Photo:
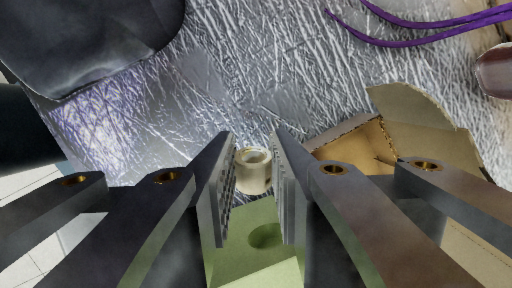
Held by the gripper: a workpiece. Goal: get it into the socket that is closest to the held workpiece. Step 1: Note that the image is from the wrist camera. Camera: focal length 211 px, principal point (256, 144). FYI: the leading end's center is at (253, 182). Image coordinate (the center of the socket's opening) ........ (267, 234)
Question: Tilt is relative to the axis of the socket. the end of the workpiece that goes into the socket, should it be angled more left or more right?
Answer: right
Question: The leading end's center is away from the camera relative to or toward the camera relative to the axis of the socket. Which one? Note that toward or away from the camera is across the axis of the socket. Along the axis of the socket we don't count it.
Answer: toward
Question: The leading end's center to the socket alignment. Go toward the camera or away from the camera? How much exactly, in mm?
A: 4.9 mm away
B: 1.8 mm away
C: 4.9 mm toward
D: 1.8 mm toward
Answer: A
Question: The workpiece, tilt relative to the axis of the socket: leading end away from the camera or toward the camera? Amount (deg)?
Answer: away, 22.2°
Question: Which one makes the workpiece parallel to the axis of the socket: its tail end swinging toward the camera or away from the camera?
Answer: away
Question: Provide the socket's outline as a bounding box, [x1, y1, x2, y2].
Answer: [247, 222, 288, 248]
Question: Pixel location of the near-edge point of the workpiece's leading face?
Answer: (255, 196)
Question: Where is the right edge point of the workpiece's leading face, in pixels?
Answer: (272, 180)
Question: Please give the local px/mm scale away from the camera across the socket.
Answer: 1.0
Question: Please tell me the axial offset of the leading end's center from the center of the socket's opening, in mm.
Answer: 32.3 mm
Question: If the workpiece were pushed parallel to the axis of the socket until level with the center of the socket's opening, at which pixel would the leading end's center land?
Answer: (269, 239)
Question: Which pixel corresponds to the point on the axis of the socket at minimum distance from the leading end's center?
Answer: (252, 180)
